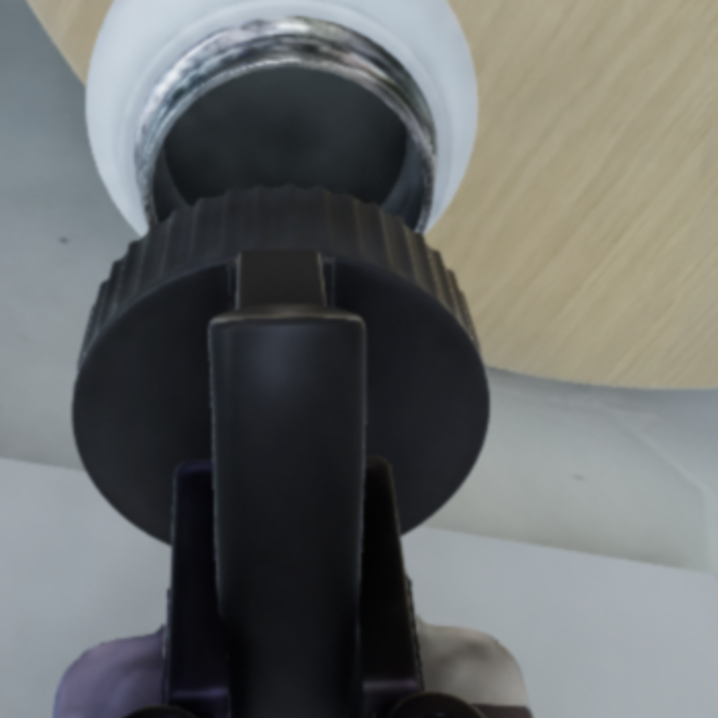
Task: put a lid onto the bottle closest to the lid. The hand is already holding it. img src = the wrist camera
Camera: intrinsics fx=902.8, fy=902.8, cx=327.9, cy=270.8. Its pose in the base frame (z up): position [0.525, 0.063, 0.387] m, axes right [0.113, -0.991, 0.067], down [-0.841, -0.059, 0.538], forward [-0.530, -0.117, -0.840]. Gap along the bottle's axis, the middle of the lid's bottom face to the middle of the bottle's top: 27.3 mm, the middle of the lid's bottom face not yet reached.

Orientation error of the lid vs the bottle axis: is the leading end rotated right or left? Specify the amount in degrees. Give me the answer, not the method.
0°
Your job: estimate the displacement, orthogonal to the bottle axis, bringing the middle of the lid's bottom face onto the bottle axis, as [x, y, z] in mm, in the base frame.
[16.9, -0.9, 0.0]
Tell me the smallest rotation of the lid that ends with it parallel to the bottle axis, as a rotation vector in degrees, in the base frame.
[0, 0, 0]
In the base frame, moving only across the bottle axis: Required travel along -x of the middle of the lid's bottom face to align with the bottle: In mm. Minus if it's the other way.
-16.9
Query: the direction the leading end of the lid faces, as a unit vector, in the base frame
[0.00, 0.00, -1.00]
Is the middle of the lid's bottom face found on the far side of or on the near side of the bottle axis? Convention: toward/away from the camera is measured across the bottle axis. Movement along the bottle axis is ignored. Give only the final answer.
Far side
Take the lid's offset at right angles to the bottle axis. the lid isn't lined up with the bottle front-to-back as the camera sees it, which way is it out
back, away from the camera
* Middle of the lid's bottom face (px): (281, 352)
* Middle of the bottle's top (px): (290, 199)
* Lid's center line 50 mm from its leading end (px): (289, 581)
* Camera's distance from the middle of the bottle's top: 17.8 cm
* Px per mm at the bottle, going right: 5.1
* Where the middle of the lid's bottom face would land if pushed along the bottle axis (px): (278, 271)
